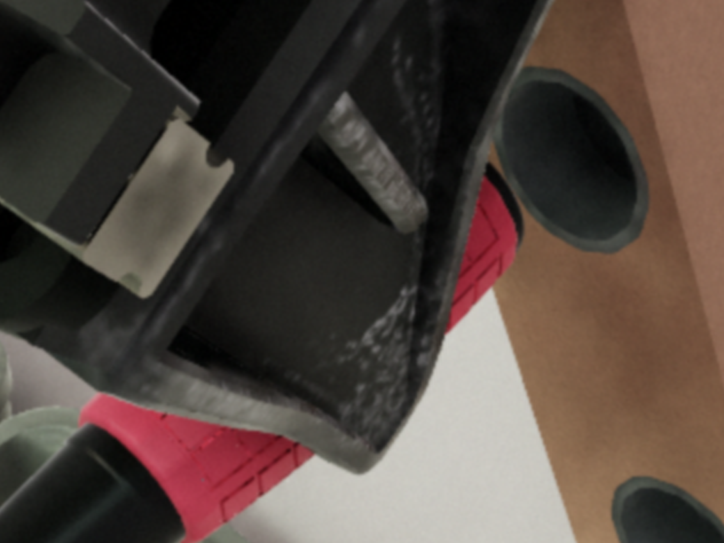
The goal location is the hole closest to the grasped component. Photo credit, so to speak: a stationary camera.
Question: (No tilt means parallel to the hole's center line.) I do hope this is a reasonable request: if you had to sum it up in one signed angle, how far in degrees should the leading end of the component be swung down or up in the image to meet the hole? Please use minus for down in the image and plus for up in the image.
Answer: -6°

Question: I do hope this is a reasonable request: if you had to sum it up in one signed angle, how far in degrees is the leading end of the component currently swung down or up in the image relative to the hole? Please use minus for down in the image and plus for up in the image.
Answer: +6°

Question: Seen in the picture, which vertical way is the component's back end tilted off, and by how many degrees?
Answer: Down, 6°

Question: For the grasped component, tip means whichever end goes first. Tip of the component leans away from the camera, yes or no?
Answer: No

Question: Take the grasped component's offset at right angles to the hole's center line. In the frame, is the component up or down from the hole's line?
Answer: It's up from the line in the frame.

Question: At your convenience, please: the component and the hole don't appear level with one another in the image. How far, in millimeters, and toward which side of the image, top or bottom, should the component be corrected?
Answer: Toward the bottom, 3.3 mm

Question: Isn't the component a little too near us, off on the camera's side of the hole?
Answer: No
